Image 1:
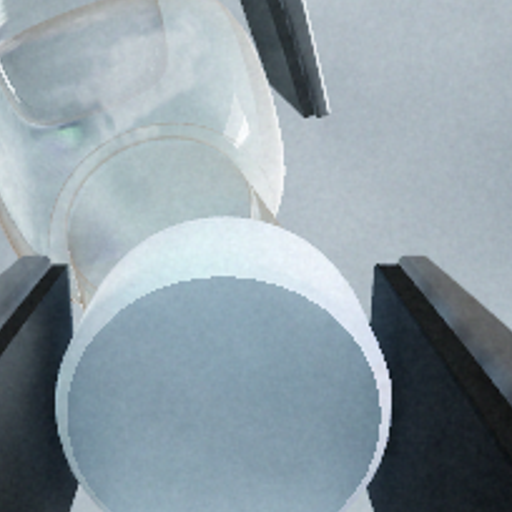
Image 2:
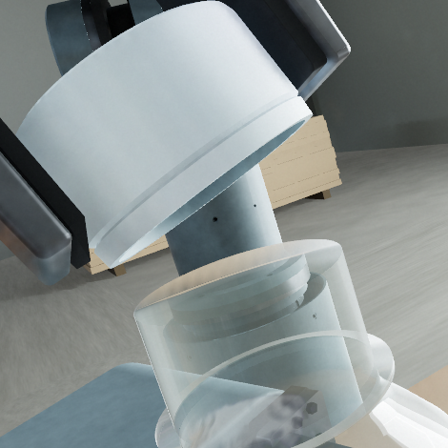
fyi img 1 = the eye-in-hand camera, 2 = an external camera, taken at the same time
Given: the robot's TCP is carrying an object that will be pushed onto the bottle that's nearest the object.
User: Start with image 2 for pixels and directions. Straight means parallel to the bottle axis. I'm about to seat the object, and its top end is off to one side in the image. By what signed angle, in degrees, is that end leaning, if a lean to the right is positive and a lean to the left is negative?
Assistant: -21°
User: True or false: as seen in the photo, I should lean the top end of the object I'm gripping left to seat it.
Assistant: False
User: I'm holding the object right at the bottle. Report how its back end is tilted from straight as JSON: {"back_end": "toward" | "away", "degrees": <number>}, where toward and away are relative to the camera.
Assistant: {"back_end": "away", "degrees": 9}
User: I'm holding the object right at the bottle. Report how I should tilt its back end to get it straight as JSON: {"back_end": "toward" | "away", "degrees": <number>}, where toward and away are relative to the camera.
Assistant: {"back_end": "toward", "degrees": 9}
